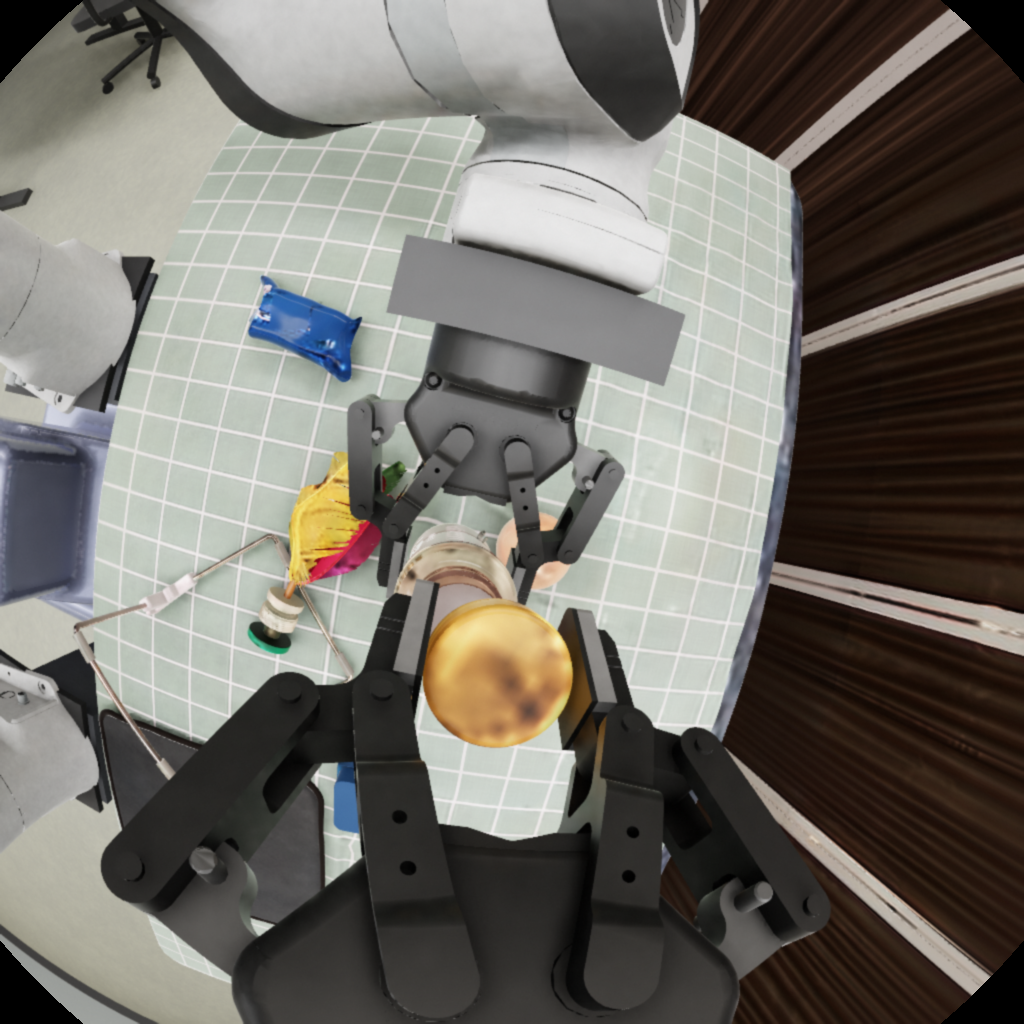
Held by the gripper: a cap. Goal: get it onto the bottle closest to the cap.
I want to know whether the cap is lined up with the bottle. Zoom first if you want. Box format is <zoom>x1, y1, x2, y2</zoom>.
<zoom>390, 490, 680, 780</zoom>
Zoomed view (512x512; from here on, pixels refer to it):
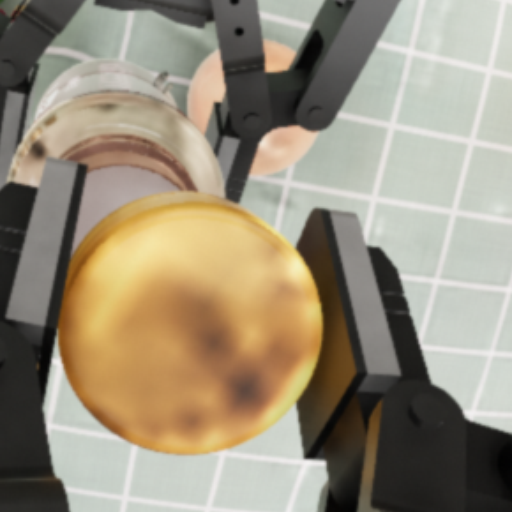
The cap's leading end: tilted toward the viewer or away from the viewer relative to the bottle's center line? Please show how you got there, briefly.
Leading end at x=181, y=310
10 mm back along its center line: x=188, y=325
If it were straight, that would be at x=187, y=334
The difference has a component of 7.8 px toward the viewer
At about 5.98 px/mm, that's 7.8 / 5.98 = 1.3 mm
Its back end leans asin(1.3 / 10) = 7° that way, so its leading end points away from the viewer
Final answer: Away
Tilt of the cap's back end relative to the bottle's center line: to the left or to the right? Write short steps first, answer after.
Leading end at x=181, y=310
10 mm back along its center line: x=188, y=325
If it were straight, that would be at x=187, y=334
The difference has a component of 2.3 px to the right
At about 6.63 px/mm, that's 2.3 / 6.63 = 0.3 mm
Its back end leans asin(0.3 / 10) = 2° that way, so its leading end points to the left
Final answer: Right
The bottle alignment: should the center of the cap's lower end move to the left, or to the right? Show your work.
Leading end at x=181, y=310, bottle at x=121, y=246
Gap along the axis ≈ 34.4 mm
Pushed straight on, it lands at x=164, y=250
Its miss has a component of 42.2 px to the right
Scale that way ≈ 4.93 px/mm
Offset = 42.2 / 4.93 = 8.6 mm
Final answer: Left
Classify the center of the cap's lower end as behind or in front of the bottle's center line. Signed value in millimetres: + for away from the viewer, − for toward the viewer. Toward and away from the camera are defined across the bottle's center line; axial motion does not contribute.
2.2
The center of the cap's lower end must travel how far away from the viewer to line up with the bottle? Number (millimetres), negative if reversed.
-2.2
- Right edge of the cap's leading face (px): x=298, y=286
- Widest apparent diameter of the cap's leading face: 241 px
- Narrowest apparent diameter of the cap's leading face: 230 px
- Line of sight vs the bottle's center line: 17°
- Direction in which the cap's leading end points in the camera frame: [-0.15, 0.10, 0.98]
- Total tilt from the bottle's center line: 8°
